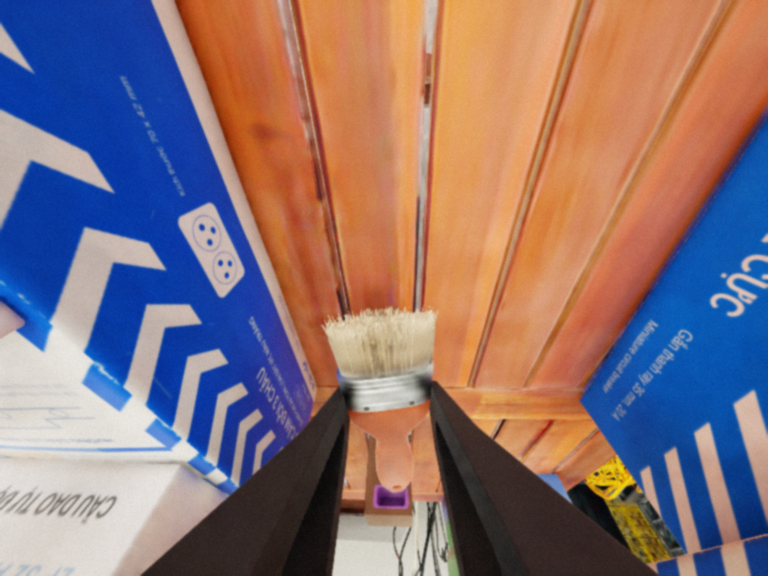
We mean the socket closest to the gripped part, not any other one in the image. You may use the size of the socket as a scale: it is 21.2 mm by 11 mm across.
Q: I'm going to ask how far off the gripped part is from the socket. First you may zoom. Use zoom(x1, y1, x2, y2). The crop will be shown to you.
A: zoom(350, 430, 450, 530)
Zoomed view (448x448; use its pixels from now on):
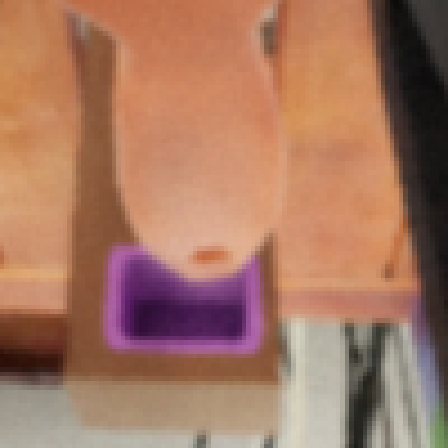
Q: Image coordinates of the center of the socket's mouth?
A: (183,297)
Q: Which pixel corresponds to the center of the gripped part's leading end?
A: (209,252)
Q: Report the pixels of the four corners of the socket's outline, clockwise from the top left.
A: (122,255), (244,257), (247,342), (119,339)
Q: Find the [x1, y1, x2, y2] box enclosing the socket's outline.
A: [119, 255, 247, 342]
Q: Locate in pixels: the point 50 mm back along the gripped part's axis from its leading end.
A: (197,127)
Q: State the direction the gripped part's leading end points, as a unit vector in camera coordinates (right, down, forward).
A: [0.06, 0.81, 0.58]
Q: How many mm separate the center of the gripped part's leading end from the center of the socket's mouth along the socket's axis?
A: Hard to tell from nearly end-on: probably 12 to 37 mm. A look from the side would help.
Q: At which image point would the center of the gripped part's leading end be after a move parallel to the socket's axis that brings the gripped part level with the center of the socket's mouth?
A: (213,296)
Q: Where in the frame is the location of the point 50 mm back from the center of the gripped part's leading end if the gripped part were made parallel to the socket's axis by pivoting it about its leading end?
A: (197,130)
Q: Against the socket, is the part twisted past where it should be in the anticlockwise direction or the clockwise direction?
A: anticlockwise
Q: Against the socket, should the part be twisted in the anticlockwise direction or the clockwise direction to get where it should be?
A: clockwise
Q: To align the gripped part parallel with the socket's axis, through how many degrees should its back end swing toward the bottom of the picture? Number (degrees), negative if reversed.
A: 0
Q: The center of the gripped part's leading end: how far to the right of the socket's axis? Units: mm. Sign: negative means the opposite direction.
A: 5.2
